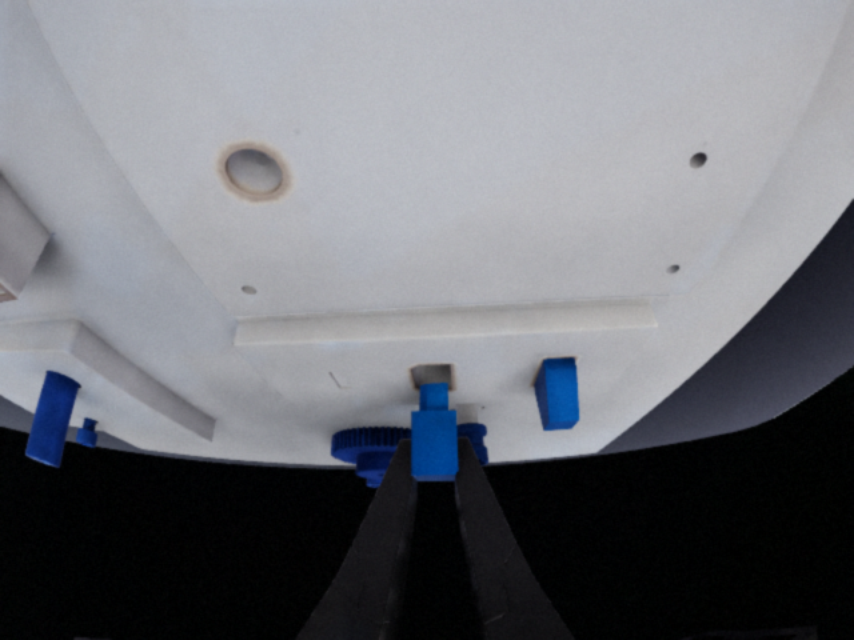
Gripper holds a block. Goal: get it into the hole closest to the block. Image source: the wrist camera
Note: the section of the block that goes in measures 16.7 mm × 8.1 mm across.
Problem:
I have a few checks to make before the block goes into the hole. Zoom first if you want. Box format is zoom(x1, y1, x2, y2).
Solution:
zoom(350, 320, 520, 490)
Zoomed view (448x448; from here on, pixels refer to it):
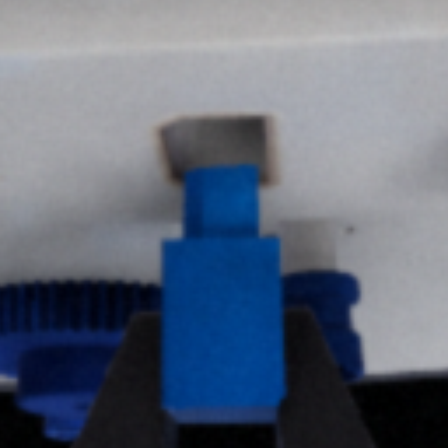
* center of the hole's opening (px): [216, 154]
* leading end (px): [220, 188]
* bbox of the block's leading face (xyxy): [184, 165, 257, 208]
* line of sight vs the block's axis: 73 degrees
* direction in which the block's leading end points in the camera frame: [-0.01, -0.89, 0.45]
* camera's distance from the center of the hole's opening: 12.5 cm
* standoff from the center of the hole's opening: 4 mm
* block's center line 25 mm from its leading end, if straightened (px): [224, 406]

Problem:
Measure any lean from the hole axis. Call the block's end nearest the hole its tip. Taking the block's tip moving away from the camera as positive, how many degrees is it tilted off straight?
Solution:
-4°

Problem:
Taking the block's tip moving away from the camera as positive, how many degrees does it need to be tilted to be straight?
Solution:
4°

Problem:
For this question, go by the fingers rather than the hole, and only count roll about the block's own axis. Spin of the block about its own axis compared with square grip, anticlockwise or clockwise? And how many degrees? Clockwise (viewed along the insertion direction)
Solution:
clockwise, 3 degrees

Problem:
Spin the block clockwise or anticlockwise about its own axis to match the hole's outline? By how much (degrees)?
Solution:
anticlockwise, 4 degrees

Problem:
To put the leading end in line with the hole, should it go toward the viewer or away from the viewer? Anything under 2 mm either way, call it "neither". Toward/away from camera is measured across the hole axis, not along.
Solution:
neither
